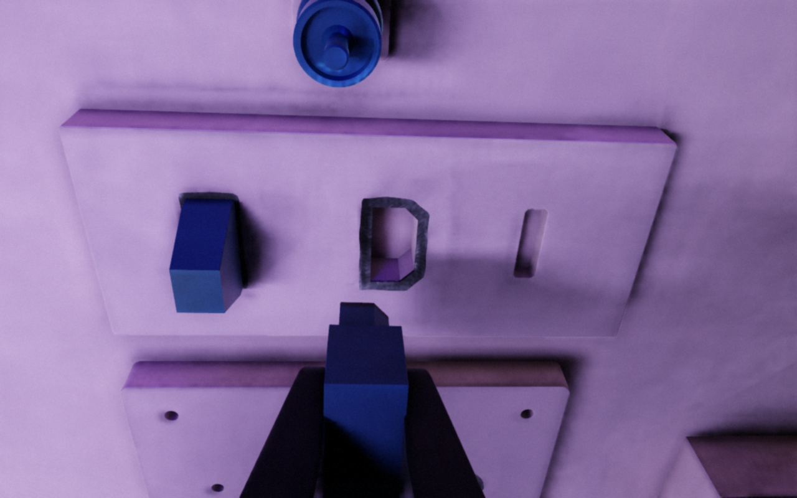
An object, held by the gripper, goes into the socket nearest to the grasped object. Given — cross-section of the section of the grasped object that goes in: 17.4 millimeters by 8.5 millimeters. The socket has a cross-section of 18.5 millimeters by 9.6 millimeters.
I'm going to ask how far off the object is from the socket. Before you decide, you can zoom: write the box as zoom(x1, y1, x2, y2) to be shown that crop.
zoom(100, 8, 590, 498)
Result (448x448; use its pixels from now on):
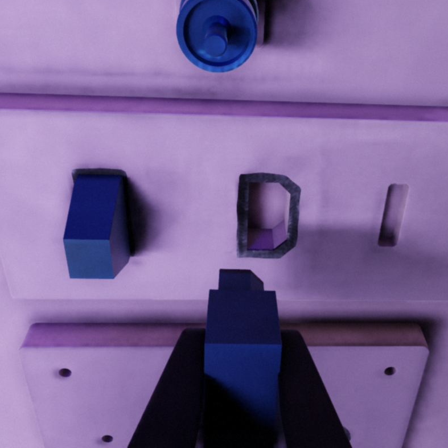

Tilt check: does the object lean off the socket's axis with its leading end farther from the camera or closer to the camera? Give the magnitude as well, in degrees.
farther, 8.7 deg

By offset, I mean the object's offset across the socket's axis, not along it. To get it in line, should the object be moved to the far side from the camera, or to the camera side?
To the camera side, 5 mm.

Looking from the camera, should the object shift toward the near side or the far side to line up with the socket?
Near side

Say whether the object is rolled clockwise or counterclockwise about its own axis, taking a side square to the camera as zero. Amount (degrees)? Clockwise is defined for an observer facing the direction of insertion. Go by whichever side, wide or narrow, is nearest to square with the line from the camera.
clockwise, 2.4 deg

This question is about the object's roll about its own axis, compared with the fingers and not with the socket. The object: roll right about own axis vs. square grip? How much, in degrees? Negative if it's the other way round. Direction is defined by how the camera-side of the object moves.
0.3

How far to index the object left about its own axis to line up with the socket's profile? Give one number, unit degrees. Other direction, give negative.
1.0
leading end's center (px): (240, 308)
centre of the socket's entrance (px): (268, 217)
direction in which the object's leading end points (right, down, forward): [-0.06, -0.41, 0.91]

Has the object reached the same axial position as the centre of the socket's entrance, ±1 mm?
no
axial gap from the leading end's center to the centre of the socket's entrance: 24 mm
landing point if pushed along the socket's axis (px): (239, 238)
